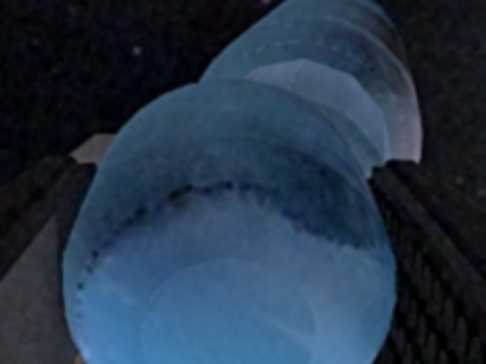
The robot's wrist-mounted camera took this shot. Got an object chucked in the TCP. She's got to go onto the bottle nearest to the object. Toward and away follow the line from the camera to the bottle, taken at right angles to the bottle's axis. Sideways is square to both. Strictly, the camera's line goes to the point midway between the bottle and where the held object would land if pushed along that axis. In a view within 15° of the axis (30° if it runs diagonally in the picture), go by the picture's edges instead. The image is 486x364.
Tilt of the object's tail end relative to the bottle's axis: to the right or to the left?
right
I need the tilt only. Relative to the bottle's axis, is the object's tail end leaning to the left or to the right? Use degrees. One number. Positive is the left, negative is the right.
-10
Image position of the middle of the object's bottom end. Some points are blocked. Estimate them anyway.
(230, 213)
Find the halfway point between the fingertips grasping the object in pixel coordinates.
(229, 231)
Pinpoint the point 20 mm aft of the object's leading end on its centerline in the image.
(229, 280)
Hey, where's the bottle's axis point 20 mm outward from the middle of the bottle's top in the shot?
(260, 257)
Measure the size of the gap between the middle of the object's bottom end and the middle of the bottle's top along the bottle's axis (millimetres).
5.8
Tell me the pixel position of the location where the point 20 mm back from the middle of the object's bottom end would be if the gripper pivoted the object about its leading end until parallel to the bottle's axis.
(200, 273)
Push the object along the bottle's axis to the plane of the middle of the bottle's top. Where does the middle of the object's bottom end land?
(237, 199)
